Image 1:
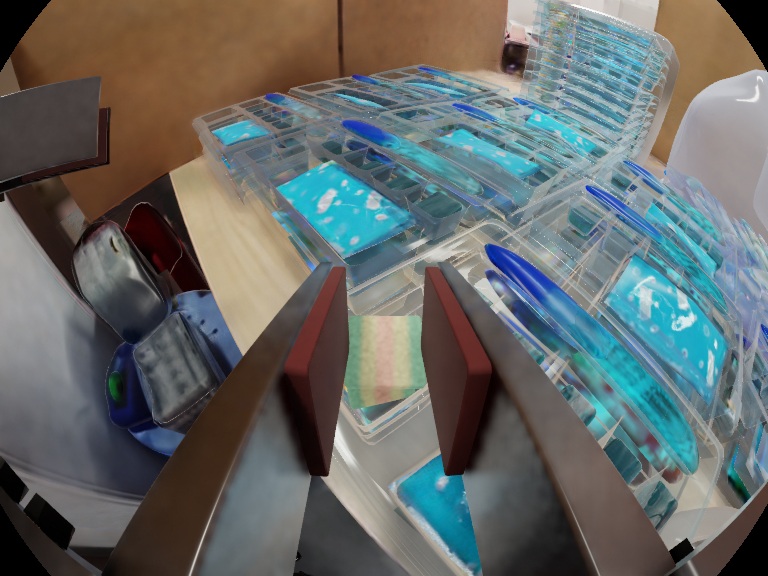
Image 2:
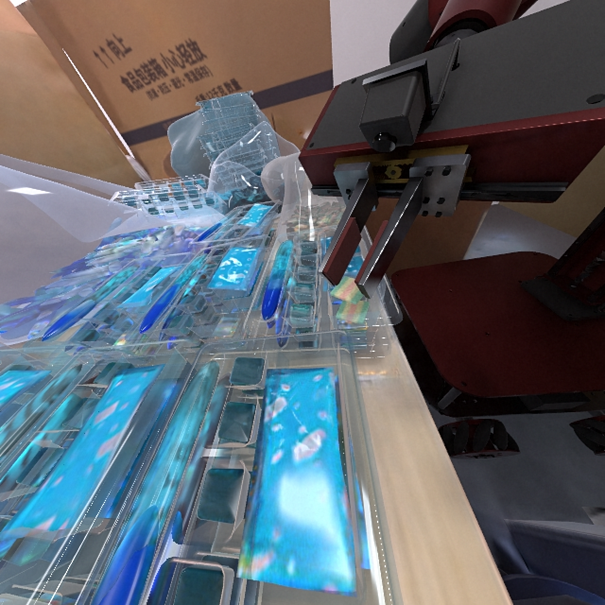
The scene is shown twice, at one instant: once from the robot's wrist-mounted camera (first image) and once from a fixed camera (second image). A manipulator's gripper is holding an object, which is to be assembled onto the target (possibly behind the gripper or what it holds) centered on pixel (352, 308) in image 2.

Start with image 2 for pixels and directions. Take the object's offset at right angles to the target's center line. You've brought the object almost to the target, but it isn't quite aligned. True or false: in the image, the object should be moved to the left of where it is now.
False
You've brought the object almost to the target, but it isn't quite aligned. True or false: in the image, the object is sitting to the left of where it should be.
True
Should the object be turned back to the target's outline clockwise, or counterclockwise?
counterclockwise
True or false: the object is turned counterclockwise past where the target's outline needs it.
False
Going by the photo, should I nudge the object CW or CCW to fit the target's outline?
Nudge it 14° CCW.
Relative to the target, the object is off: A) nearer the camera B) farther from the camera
B
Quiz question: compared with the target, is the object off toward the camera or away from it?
Away from it
